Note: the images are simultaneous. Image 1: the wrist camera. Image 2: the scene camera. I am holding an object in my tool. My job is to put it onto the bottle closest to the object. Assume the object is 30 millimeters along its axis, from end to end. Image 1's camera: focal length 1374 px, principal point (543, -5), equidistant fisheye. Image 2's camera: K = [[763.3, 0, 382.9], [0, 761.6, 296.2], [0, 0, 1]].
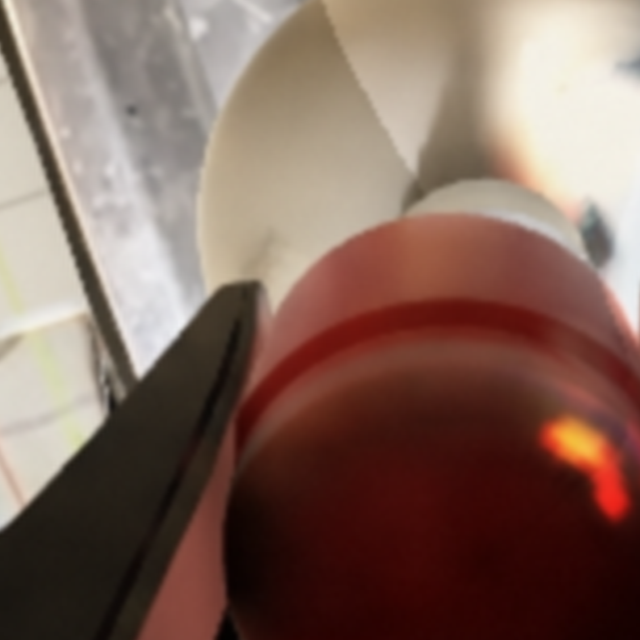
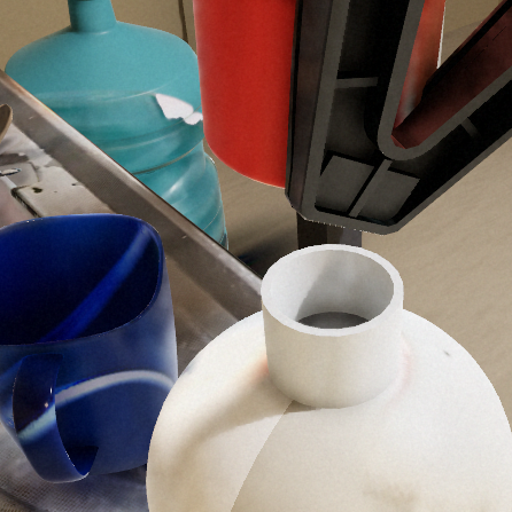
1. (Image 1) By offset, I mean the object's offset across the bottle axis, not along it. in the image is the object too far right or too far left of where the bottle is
too far left
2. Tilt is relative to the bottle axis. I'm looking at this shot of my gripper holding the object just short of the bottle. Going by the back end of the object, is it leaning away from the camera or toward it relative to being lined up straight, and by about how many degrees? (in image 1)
Away from the camera, 3°
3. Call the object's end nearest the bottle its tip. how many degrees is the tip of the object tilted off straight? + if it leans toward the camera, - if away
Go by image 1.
+3°
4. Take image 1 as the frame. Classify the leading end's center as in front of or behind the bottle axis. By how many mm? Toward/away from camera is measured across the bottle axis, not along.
in front, 3 mm
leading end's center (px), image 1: (451, 391)
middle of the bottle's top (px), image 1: (488, 325)
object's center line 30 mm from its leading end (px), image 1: (455, 593)
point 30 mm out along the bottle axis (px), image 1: (499, 438)
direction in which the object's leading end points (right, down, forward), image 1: [-0.07, -0.09, 0.99]
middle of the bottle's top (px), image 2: (332, 286)
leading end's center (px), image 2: (317, 140)
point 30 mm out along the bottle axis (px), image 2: (330, 112)
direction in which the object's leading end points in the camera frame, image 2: [-0.07, 0.77, 0.63]
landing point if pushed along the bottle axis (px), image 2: (321, 305)
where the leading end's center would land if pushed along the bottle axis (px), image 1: (451, 293)
